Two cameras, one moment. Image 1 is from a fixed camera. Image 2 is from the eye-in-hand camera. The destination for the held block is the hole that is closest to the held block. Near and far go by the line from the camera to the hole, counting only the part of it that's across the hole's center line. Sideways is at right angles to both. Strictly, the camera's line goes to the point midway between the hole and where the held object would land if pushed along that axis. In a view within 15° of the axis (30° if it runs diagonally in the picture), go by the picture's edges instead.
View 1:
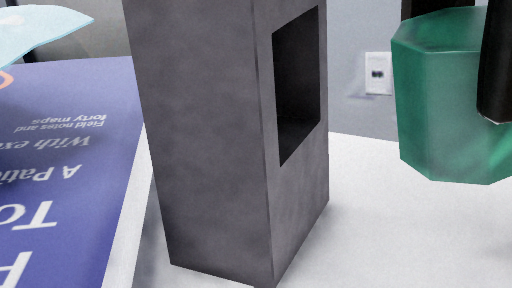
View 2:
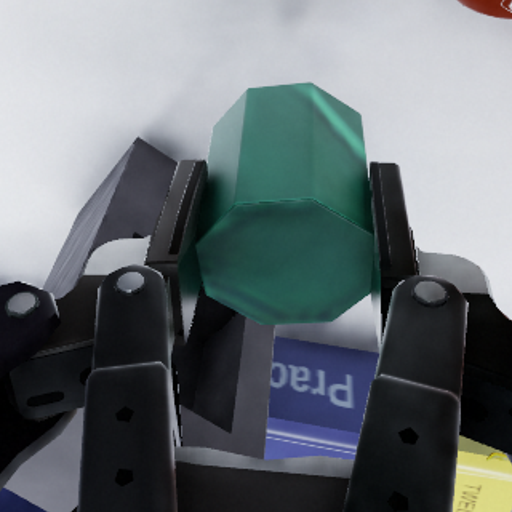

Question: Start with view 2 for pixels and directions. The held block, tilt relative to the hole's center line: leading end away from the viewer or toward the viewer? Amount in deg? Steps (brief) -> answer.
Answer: If it were straight, the held block would be seen about 55° from end-on
It's seen about 51° from end-on
Its rear end leans 55 - 51 = 4° toward the viewer, so its leading end points away from the viewer
Answer: 4 degrees away
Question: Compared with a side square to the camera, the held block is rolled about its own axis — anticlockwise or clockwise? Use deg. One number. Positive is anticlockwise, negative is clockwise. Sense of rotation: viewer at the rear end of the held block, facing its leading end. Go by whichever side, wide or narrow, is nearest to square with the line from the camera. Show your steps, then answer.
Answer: Across its leading end, its midline runs from [210, 225] to [270, 259]
Square to the camera, that would run from [216, 214] to [265, 271]
So it's rolled about 30° anticlockwise
Answer: 30
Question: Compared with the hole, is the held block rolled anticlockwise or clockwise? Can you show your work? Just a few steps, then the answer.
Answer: Across its leading end, its midline runs from [210, 225] to [270, 259]
Matched to the hole, that would run from [210, 222] to [270, 262]
So it's rolled about 6° anticlockwise
Answer: Anticlockwise
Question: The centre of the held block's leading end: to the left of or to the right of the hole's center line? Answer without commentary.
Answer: Left
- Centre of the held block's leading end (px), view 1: [400, 92]
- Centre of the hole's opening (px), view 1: [299, 83]
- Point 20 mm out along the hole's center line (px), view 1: [359, 87]
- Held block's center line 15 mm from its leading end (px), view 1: [451, 92]
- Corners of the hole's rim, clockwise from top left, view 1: [271, 33], [318, 3], [320, 120], [279, 168]
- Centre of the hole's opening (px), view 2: [178, 324]
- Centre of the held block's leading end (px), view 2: [240, 242]
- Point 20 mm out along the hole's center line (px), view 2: [221, 281]
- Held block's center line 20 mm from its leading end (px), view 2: [290, 197]
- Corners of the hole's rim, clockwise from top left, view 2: [133, 231], [248, 303], [231, 435], [91, 350]
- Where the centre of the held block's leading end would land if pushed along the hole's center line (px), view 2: [170, 315]
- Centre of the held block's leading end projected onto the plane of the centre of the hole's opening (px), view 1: [302, 84]
